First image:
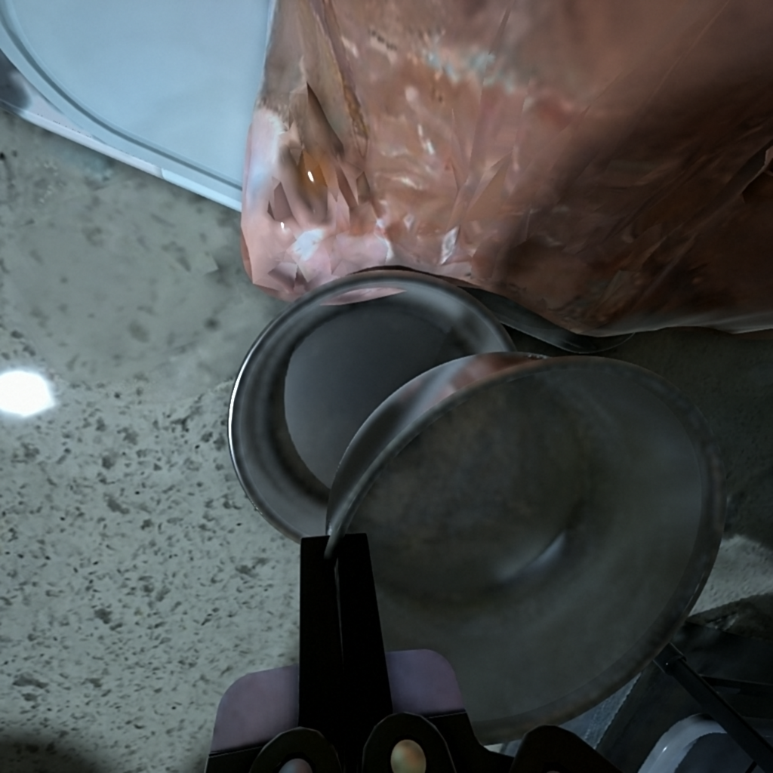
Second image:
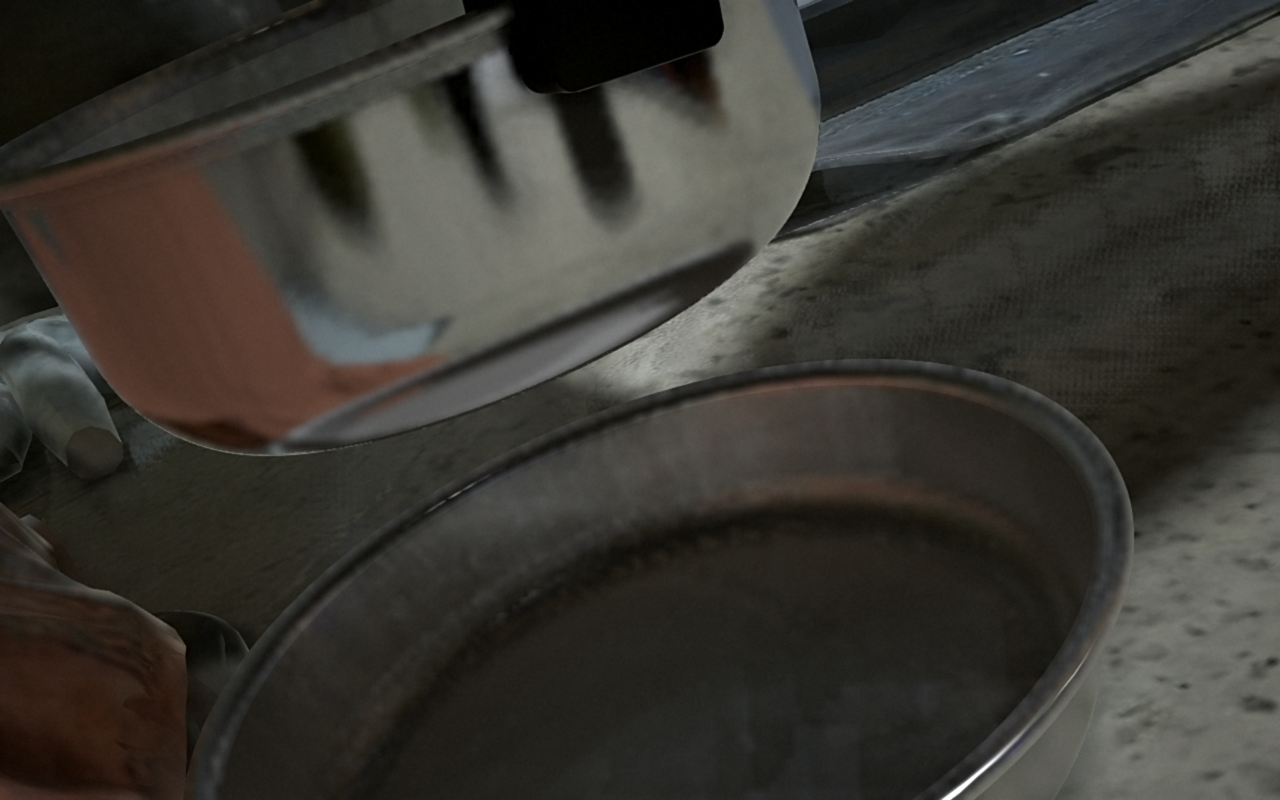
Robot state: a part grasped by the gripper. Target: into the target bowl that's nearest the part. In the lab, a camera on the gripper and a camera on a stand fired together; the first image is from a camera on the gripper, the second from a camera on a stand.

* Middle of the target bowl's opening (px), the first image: (390, 430)
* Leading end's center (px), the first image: (471, 490)
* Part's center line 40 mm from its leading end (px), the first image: (538, 571)
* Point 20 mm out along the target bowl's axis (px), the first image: (401, 449)
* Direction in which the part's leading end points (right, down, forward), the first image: [-0.22, -0.26, 0.94]
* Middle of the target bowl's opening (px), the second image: (633, 591)
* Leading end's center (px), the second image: (495, 293)
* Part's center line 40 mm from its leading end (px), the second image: (380, 23)
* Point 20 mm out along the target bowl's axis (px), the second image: (582, 470)
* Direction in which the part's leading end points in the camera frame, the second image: [0.34, 0.86, 0.37]
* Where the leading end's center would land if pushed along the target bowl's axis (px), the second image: (595, 531)
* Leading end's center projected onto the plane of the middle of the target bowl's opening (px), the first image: (433, 444)
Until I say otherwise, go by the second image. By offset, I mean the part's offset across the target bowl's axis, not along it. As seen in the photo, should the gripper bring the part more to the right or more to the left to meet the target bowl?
It should bring it more to the right.
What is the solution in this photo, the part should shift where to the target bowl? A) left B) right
B
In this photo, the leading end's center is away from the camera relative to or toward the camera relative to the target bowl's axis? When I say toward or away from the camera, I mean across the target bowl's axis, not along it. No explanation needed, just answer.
Away
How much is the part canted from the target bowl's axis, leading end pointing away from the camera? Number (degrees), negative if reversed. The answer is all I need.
-1
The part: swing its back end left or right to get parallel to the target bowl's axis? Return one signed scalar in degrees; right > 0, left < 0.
0
